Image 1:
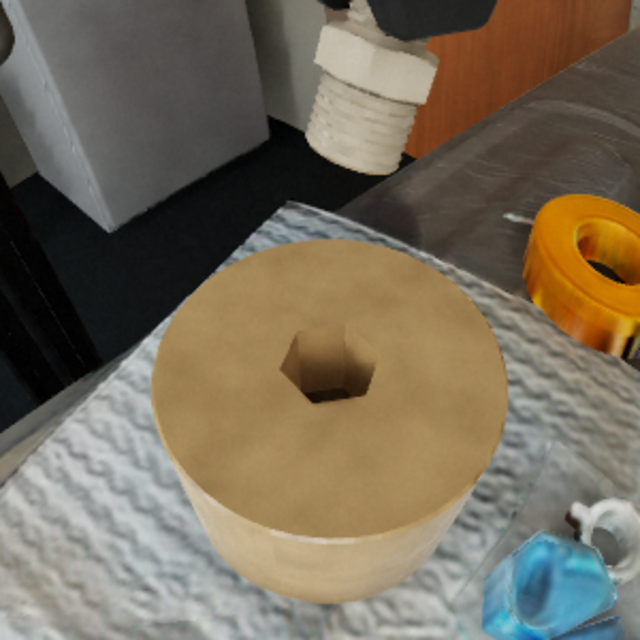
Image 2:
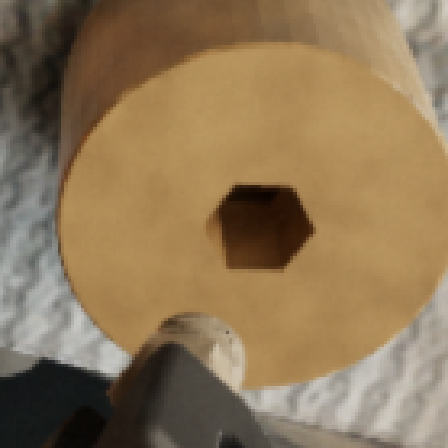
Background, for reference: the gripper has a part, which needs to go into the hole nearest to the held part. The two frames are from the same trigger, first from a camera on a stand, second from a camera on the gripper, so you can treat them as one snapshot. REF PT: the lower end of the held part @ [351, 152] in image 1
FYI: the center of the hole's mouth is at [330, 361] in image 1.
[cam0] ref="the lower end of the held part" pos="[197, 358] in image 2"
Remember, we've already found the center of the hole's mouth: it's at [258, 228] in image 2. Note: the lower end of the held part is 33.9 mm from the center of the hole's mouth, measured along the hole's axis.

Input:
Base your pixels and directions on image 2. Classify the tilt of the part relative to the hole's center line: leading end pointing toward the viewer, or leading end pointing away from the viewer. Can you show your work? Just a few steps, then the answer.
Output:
Leading end at [197, 358]
10 mm back along its center line: [182, 385]
If it were straight, that would be at [201, 405]
The difference has a component of 18.9 px toward the viewer
At about 6.23 px/mm, that's 18.9 / 6.23 = 3.0 mm
Its back end leans asin(3.0 / 10) = 17° that way, so its leading end points away from the viewer
So: Away
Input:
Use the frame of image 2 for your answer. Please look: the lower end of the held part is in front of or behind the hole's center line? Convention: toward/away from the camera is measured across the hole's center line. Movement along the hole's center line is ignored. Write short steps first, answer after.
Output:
Image 2: leading end at [197, 358], hole at [258, 228]
Image 1: leading end at [351, 152], hole at [330, 361]
Let g be the gap along the axis, d the offset away from image 2's camera, and s the offset to the right in image 2
s ≈ -11.0 mm
In image 2 it looks 15.8 mm out along the axis: 0.54 g + 0.84 d + 0.04 s = 15.8
In image 1 it looks 3.9 mm across the axis (right is positive): -0.99 d - 0.11 s = 3.9
Solving: g = 34.3 mm, d = -2.7 mm
So: In front
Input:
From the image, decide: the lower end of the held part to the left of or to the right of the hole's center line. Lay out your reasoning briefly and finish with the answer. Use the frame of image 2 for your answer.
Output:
Leading end at [197, 358], hole at [258, 228]
Gap along the axis ≈ 33.9 mm
Pushed straight in, it lands at [186, 222]
Its miss has a component of 71.4 px to the left
Scale that way ≈ 6.48 px/mm
Offset = 71.4 / 6.48 = 11.0 mm
So: Left
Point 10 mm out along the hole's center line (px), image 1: [330, 323]
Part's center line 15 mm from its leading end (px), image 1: [381, 52]
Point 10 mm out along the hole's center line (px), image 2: [264, 264]
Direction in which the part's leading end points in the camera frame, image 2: [0.22, -0.20, 0.95]
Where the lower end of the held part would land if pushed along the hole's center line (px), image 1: [351, 314]
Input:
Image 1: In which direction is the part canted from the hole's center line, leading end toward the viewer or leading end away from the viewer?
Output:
Toward
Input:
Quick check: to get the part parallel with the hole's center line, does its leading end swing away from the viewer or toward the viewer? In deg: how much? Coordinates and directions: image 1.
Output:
Away, 12°
